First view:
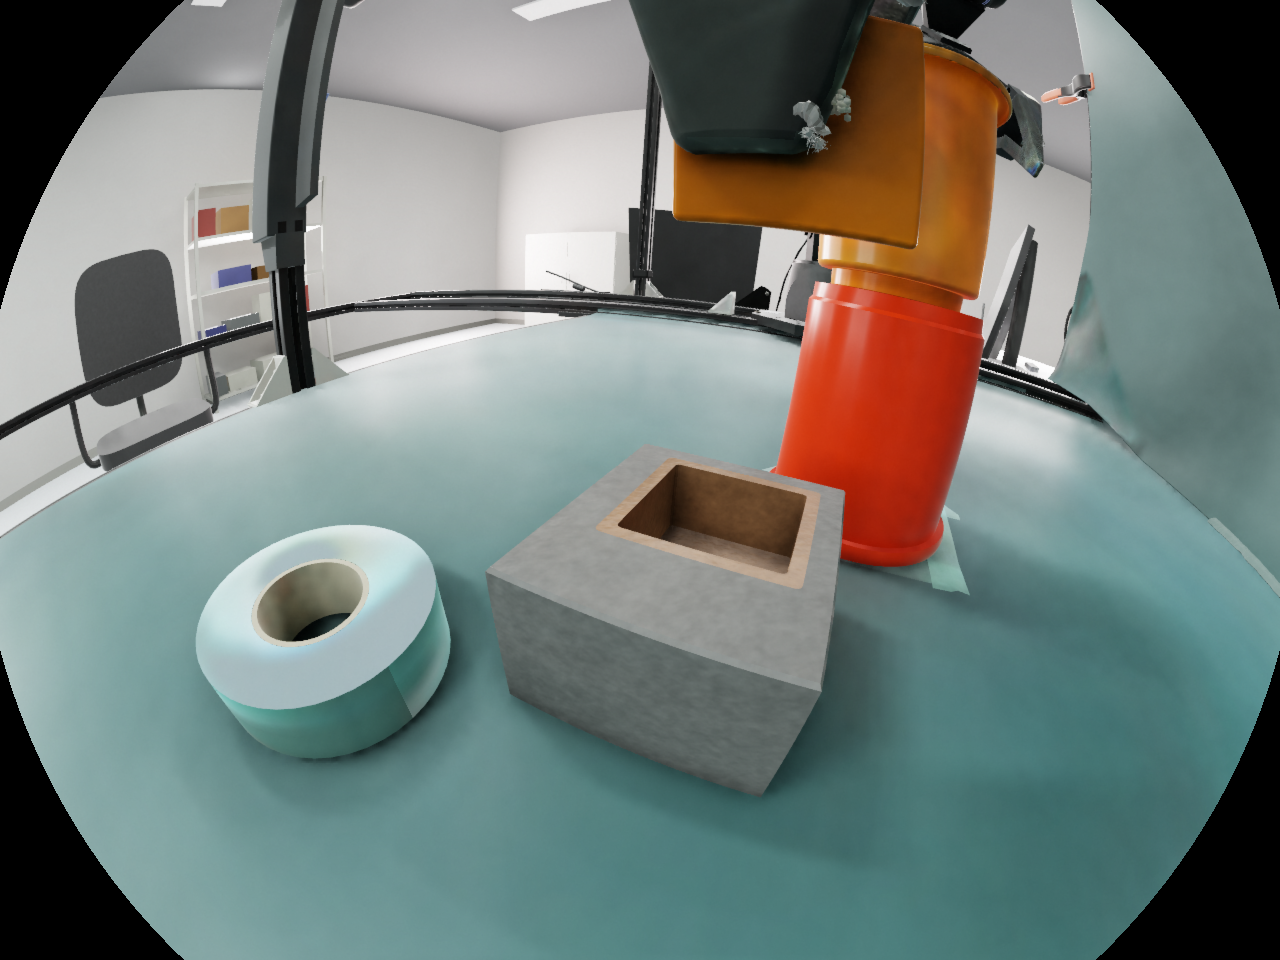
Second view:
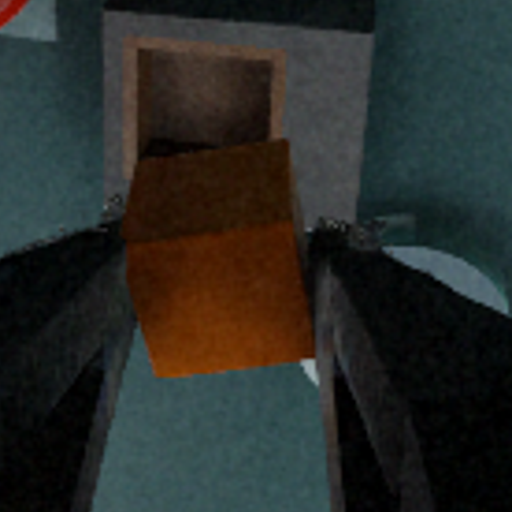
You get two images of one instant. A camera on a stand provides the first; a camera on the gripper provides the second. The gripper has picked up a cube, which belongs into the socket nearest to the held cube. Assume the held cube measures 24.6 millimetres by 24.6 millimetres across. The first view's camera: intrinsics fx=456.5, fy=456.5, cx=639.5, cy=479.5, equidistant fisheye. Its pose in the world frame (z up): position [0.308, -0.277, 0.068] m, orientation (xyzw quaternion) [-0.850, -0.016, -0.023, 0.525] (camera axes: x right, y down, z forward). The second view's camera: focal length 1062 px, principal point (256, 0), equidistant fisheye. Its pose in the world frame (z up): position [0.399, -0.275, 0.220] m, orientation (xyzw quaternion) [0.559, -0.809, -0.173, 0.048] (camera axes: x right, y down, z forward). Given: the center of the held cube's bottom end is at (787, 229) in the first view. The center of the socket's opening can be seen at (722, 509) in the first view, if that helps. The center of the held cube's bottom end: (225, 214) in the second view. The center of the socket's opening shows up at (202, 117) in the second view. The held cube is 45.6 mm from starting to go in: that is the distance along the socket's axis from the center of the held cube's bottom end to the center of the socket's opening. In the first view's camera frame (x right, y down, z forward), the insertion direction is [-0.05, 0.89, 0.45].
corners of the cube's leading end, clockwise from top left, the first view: (671, 220), (695, 222), (860, 240), (918, 251)
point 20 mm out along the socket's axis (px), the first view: (738, 398)
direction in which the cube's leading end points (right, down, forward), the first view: [0.00, 0.85, 0.53]
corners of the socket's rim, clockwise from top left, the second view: (136, 48), (273, 60), (266, 183), (136, 169)
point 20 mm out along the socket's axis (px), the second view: (185, 164)
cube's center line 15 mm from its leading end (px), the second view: (222, 267)
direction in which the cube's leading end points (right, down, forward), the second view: [0.00, -0.35, 0.94]
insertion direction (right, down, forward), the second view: [0.12, -0.33, 0.94]
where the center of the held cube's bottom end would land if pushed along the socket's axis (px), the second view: (257, 96)
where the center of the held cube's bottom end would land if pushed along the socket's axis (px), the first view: (739, 551)
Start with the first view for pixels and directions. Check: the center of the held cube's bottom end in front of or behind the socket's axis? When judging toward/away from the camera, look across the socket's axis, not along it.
in front
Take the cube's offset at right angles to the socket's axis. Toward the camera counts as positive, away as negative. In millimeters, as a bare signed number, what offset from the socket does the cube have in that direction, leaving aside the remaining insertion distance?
11.8
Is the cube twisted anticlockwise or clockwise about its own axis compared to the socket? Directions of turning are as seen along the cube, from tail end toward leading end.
anticlockwise
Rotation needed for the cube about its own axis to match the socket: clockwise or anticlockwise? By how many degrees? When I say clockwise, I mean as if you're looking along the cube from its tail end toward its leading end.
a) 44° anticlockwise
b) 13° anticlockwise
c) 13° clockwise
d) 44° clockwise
c
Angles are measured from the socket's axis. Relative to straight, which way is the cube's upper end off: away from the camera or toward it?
Its upper end is off toward the camera.
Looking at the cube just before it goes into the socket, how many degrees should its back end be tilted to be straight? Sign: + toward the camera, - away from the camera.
-6°
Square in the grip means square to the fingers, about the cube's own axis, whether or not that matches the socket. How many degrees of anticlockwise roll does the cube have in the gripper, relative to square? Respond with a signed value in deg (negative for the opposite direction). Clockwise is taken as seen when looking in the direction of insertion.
13
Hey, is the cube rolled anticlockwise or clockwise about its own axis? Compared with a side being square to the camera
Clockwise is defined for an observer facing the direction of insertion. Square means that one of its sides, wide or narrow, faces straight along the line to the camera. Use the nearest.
anticlockwise
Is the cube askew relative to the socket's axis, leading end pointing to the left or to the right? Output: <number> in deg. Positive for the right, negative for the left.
1
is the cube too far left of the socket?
no
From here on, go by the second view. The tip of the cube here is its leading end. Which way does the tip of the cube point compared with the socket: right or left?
Left
